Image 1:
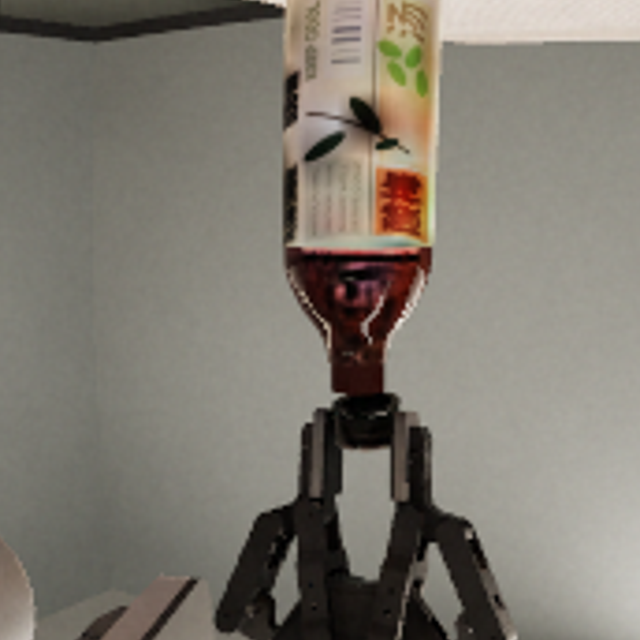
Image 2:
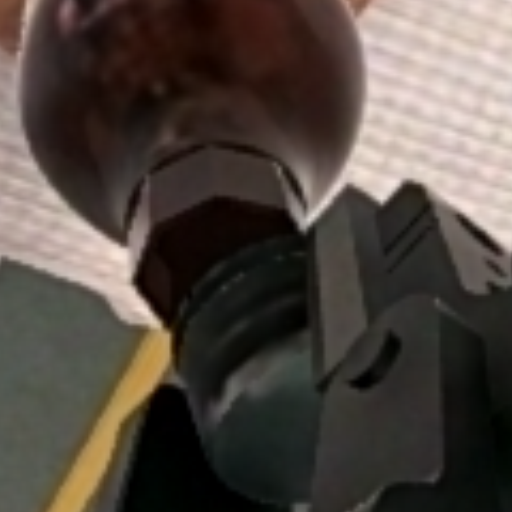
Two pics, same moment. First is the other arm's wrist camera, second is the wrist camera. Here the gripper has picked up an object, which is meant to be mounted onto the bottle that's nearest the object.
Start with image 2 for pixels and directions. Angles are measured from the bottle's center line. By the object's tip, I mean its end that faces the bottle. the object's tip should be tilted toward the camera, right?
no
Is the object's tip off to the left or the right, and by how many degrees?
The left, 7°
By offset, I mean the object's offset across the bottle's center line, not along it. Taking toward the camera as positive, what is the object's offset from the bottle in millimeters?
-5.2 mm
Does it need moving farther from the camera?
No.
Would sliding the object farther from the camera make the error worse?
Yes
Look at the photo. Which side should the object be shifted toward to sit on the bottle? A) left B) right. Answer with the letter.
A
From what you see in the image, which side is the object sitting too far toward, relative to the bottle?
The right
